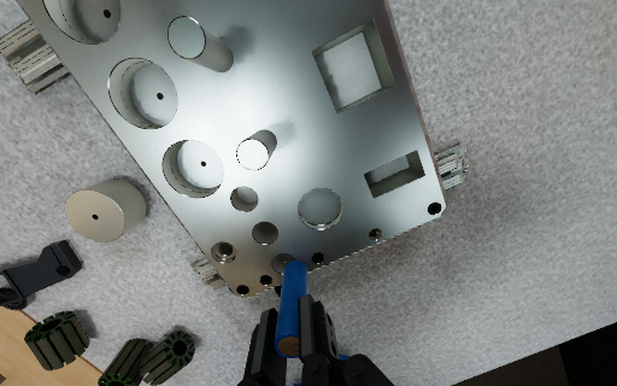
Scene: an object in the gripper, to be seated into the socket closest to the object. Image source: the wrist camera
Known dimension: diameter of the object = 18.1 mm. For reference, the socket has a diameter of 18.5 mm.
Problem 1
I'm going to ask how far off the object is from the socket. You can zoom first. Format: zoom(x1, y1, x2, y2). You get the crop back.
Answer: zoom(220, 220, 350, 350)
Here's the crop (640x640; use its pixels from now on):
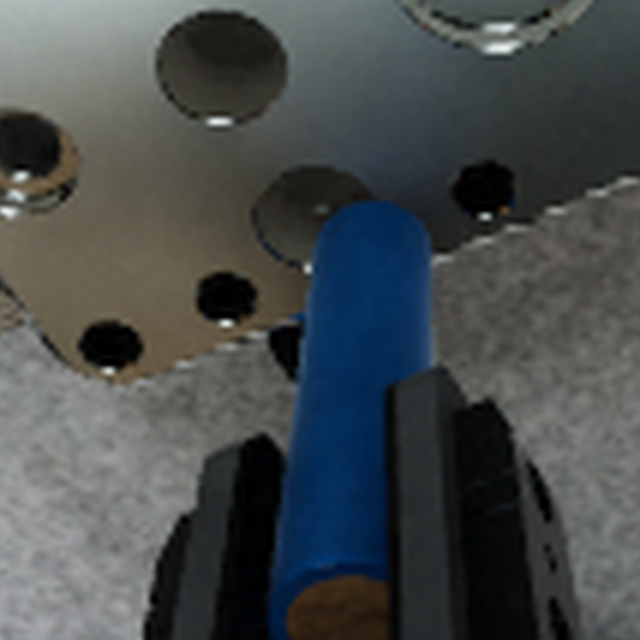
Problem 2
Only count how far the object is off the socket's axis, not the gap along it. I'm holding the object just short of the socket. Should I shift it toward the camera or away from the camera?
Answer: I should shift it toward the camera.
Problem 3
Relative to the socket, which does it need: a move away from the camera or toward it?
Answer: toward
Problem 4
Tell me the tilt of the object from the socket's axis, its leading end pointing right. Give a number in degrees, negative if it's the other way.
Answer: 1
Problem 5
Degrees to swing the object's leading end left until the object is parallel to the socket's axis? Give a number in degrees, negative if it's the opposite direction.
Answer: 1
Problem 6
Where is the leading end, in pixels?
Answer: (373, 247)
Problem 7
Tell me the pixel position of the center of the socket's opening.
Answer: (315, 218)
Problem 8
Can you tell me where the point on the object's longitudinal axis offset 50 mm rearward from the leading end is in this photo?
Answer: (357, 517)
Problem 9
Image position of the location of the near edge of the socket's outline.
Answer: (318, 167)
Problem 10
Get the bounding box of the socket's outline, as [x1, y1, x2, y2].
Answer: [256, 167, 375, 267]
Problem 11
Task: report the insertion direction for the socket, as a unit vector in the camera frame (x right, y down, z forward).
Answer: [-0.03, -0.34, 0.94]
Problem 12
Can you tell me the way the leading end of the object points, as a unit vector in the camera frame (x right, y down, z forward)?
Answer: [-0.01, -0.34, 0.94]
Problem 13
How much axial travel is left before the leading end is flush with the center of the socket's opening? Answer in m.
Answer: 0.0021 m
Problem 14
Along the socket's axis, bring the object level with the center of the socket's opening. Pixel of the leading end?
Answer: (373, 239)
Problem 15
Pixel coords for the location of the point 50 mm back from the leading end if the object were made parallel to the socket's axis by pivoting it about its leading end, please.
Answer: (363, 518)
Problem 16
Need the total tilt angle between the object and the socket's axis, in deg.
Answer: 1°
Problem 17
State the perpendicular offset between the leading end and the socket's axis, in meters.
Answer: 0.0098 m
